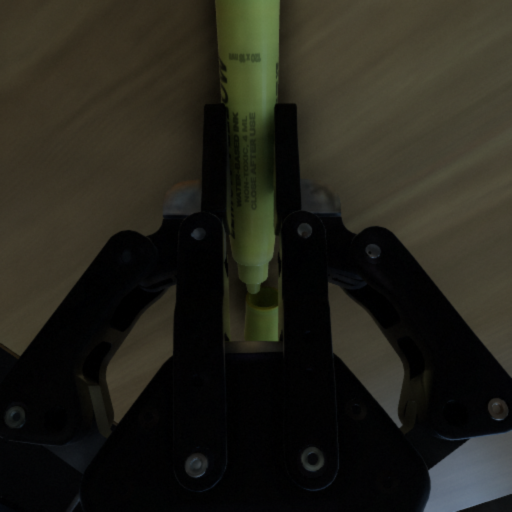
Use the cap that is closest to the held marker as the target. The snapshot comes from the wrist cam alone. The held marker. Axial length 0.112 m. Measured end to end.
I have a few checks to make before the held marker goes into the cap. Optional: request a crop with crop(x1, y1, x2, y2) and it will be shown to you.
crop(210, 230, 310, 330)
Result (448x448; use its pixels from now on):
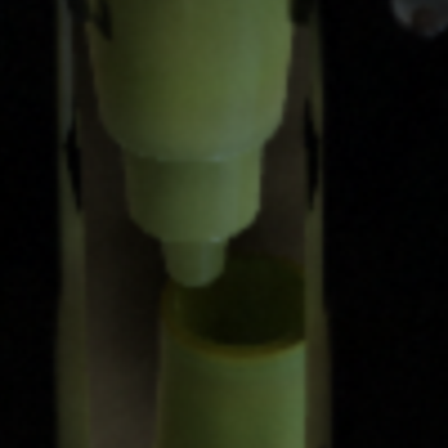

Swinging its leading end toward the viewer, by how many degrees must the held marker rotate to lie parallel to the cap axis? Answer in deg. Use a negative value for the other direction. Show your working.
Leading end at (195, 285)
20 mm back along its center line: (191, 103)
If it were straight, that would be at (189, 105)
The difference has a component of 1.5 px away from the viewer
At about 6.32 px/mm, that's 1.5 / 6.32 = 0.2 mm
Its tail end leans asin(0.2 / 20) = 1° that way, so its leading end points toward the viewer
Final answer: -1

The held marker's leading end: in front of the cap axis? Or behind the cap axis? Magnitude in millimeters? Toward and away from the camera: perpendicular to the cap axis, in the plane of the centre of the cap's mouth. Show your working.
Leading end at (195, 285), cap at (243, 301)
Gap along the axis ≈ 2.1 mm
Pushed straight in, it lands at (195, 303)
Its miss has a component of 1.1 px toward the viewer
Scale that way ≈ 6.8 px/mm
Offset = 1.1 / 6.8 = 0.2 mm
Final answer: 0.2 mm in front

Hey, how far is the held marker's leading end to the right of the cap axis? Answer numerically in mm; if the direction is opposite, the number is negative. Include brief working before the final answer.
Leading end at (195, 285), cap at (243, 301)
Gap along the axis ≈ 2.1 mm
Pushed straight in, it lands at (195, 303)
Its miss has a component of 47.9 px to the left
Scale that way ≈ 10.71 px/mm
Offset = 47.9 / 10.71 = 4.5 mm
Final answer: -4.5

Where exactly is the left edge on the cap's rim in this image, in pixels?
(174, 302)

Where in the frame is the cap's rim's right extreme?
(312, 299)

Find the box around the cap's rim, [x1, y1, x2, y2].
[175, 258, 312, 345]

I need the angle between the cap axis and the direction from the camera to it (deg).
51

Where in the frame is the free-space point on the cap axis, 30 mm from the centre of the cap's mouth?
(239, 25)
